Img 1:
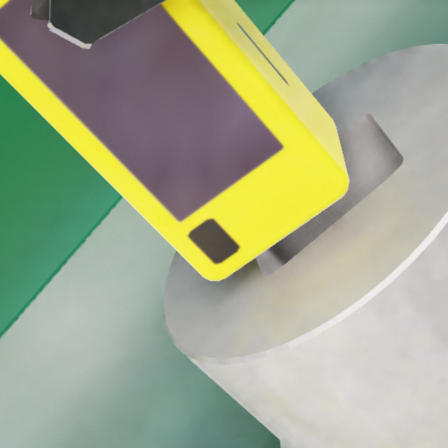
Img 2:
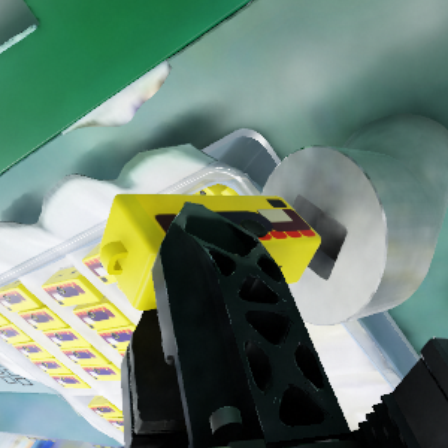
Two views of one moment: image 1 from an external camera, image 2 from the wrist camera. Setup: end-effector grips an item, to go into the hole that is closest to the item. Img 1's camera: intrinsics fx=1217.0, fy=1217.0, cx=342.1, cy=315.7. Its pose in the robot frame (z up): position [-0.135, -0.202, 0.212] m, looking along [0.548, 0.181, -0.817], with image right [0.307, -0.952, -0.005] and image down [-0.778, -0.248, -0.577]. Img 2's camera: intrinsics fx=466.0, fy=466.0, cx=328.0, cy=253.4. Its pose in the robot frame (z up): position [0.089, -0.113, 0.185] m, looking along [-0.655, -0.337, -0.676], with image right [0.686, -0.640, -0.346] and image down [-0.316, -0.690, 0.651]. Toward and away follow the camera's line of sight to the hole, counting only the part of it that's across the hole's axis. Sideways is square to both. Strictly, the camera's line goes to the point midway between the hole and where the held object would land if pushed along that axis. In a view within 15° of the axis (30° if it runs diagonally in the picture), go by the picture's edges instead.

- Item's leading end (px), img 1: [279, 207]
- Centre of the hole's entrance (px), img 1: [318, 192]
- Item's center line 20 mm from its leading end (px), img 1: [191, 111]
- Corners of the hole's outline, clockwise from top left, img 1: [239, 219], [368, 110], [407, 162], [265, 280]
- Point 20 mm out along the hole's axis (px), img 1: [234, 100]
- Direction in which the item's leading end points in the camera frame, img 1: [0.58, 0.63, 0.52]
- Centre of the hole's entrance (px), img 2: [312, 237]
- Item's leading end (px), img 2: [290, 238]
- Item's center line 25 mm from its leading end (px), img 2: [234, 243]
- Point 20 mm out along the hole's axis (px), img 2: [268, 240]
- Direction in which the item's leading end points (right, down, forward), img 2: [0.65, -0.08, 0.76]
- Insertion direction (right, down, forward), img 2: [0.67, -0.08, 0.74]
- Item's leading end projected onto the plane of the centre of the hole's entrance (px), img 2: [299, 238]
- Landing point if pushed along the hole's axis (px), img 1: [296, 225]
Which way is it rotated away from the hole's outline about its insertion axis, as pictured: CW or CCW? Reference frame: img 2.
CW
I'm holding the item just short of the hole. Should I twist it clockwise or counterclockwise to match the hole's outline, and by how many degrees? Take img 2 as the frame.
Counterclockwise, 9 degrees.
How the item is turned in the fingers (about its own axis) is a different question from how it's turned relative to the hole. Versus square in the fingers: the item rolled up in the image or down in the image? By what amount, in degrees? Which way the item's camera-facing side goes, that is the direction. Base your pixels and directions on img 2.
0°
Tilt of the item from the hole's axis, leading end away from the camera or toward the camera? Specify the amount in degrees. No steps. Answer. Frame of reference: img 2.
1° away
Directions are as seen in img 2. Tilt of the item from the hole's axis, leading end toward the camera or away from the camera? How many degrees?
1° away
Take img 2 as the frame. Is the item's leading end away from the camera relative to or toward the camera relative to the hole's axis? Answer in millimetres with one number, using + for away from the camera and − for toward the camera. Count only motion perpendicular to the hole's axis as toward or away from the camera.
+7
